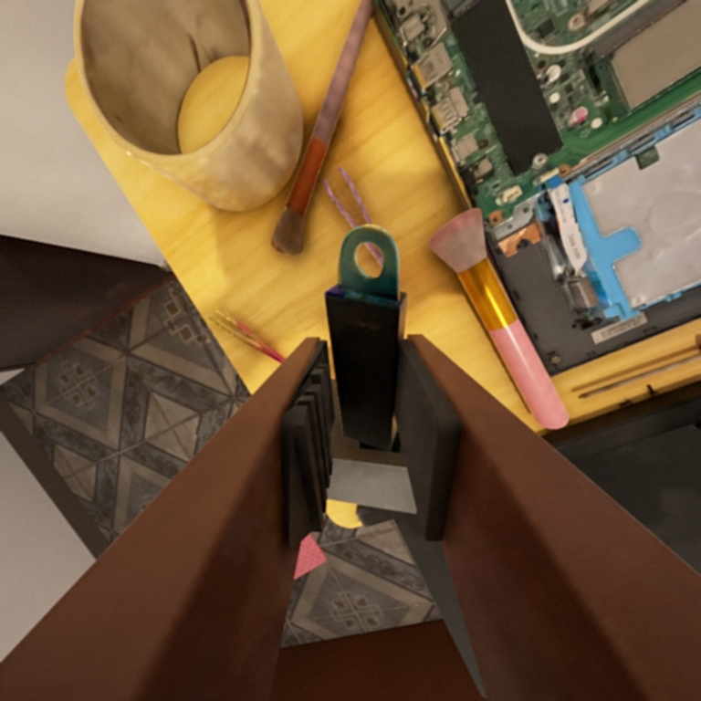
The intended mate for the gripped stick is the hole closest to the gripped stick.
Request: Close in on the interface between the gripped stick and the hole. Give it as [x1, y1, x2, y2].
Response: [200, 260, 540, 600]
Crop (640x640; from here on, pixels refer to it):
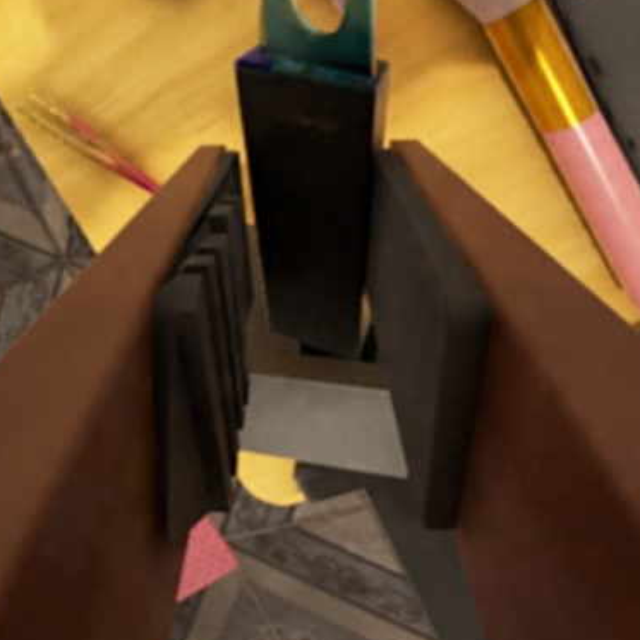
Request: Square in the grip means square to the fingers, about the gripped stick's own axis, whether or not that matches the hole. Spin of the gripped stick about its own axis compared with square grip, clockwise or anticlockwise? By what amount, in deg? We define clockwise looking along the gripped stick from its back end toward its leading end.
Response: 21 degrees clockwise
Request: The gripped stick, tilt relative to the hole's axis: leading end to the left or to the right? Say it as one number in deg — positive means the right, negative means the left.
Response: 0
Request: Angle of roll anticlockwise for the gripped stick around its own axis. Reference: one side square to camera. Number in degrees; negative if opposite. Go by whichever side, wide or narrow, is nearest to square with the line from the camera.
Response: -19
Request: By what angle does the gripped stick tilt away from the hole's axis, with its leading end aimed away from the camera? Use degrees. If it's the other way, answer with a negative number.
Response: 0
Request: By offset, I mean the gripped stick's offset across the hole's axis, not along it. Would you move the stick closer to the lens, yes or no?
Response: No
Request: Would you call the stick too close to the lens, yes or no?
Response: Yes
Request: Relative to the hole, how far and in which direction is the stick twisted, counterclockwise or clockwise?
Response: It's twisted 13° clockwise.
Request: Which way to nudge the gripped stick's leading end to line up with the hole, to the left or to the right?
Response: right
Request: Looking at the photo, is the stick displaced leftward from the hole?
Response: Yes
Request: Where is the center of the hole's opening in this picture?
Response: (336, 338)
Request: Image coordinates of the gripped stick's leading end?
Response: (318, 327)
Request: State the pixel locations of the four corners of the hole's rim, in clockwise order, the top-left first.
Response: (297, 316), (379, 324), (380, 364), (291, 353)
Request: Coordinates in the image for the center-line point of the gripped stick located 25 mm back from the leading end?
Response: (318, 232)
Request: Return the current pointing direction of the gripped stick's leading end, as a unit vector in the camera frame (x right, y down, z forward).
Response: [0.05, 0.83, 0.55]
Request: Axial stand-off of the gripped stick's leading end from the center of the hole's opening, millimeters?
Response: 12.2 mm
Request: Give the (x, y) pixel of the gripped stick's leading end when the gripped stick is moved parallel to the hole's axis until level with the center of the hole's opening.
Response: (319, 364)
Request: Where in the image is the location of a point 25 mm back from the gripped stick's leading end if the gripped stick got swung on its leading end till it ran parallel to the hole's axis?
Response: (317, 231)
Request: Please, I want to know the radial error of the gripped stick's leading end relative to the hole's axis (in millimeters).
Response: 7.4
